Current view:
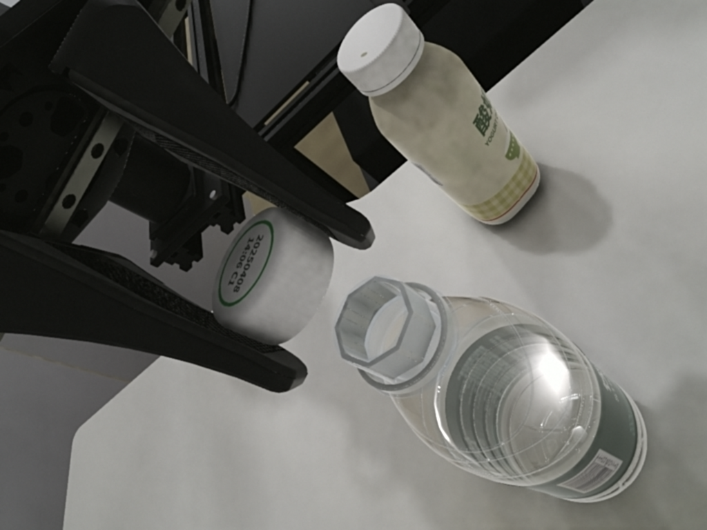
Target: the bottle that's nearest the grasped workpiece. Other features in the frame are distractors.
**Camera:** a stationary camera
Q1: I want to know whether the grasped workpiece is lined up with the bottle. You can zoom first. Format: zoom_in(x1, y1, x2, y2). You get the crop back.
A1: zoom_in(230, 170, 520, 460)
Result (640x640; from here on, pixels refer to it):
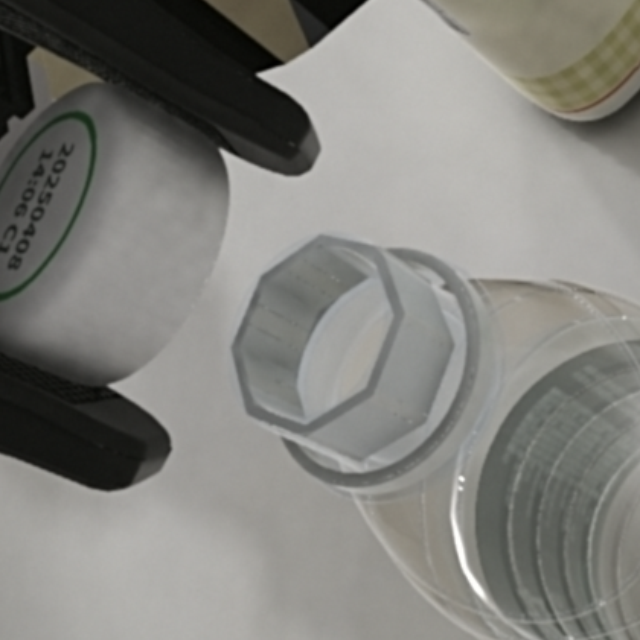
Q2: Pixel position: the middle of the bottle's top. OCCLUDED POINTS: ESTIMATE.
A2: [308, 329]
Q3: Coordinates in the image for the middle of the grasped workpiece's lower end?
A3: [139, 256]
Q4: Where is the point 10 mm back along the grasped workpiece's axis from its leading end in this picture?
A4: [66, 220]
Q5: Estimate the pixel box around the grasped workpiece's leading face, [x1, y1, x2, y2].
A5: [57, 132, 231, 388]
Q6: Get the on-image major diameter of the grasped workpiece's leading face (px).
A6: 279 px
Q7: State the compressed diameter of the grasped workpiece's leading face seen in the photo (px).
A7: 135 px
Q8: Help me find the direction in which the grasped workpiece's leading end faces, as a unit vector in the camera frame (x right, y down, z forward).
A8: [0.72, 0.41, 0.55]
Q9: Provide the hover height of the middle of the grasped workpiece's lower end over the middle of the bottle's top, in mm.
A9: 19 mm
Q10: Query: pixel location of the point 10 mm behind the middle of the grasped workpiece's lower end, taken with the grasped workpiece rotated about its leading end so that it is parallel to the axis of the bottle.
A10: [73, 221]
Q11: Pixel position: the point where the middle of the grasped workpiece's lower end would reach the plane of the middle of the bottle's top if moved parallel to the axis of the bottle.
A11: [249, 314]
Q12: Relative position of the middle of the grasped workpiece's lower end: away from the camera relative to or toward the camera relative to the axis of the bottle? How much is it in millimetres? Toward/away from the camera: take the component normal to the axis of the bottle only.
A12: Away, 10 mm
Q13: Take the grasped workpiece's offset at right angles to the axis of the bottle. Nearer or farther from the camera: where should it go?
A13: nearer
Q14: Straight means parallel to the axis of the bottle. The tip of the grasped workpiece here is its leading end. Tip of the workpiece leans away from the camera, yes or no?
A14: No
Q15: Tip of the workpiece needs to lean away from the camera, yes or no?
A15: Yes
